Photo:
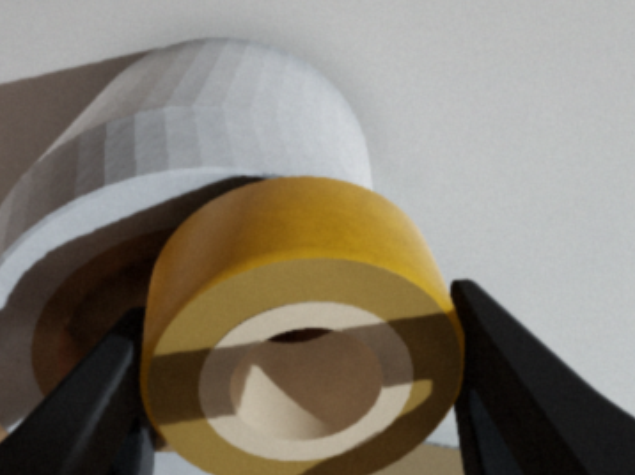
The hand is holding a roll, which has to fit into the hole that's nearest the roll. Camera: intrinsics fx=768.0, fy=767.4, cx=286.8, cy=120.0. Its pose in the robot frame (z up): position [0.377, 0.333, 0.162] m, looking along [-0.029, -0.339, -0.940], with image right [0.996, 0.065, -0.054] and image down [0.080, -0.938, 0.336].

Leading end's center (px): (293, 293)
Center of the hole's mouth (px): (197, 349)
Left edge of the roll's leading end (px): (152, 313)
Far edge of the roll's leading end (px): (306, 394)
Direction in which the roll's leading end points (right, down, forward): [-0.09, -0.45, 0.89]
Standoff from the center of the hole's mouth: 5.1 mm
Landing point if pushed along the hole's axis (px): (287, 270)

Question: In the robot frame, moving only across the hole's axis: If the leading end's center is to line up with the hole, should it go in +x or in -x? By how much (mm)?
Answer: 13.7 mm -x

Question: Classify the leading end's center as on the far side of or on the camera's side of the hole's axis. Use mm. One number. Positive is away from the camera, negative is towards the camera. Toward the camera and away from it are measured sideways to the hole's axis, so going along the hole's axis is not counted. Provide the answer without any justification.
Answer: -13.2

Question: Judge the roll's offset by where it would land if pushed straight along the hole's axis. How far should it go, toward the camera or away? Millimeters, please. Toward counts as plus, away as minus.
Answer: -13.2 mm

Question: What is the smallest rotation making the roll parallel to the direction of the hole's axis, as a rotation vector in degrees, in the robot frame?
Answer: [4, 6, 0]

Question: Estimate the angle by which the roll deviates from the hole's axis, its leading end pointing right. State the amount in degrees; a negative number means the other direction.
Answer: +5

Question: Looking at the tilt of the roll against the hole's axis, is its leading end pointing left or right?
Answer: Right

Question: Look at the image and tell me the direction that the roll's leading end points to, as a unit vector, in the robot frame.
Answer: [-0.15, 0.12, -0.98]

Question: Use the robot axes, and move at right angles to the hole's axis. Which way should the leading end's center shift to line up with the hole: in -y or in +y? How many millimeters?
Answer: 15.9 mm -y

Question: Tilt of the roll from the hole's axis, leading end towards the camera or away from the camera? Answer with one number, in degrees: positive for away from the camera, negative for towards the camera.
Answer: +5
